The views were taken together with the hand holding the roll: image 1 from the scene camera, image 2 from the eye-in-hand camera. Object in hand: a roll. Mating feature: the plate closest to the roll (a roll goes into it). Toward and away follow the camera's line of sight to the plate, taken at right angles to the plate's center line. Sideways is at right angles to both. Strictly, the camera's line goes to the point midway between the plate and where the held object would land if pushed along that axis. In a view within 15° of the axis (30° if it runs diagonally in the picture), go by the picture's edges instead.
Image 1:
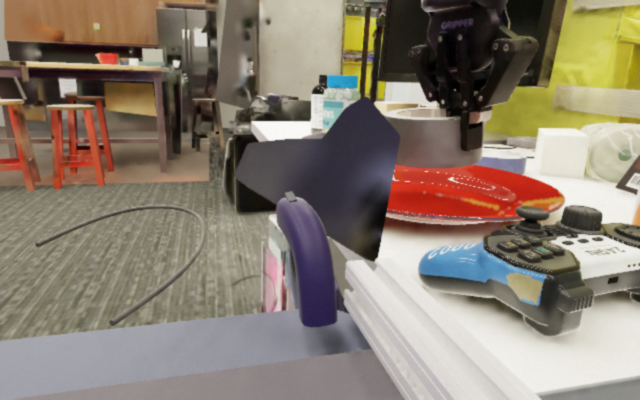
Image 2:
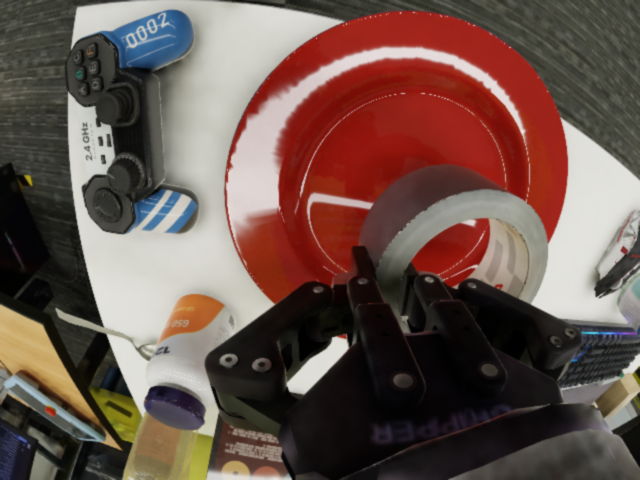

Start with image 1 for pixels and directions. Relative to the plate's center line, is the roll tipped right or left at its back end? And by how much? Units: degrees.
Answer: left, 4°
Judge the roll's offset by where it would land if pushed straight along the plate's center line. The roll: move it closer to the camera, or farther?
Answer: Closer
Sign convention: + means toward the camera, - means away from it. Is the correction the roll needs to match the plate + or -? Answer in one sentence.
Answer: The correction is +.
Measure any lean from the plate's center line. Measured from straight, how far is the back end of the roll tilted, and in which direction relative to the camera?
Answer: 4°, toward the camera
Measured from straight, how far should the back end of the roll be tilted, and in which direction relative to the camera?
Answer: 4°, away from the camera
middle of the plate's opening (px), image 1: (428, 180)
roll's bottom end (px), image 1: (431, 156)
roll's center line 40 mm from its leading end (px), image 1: (432, 119)
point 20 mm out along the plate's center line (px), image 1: (430, 161)
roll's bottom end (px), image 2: (438, 244)
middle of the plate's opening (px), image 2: (418, 216)
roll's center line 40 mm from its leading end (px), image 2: (464, 278)
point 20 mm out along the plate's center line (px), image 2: (427, 231)
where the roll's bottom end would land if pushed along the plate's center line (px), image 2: (427, 226)
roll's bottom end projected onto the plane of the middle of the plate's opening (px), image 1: (428, 178)
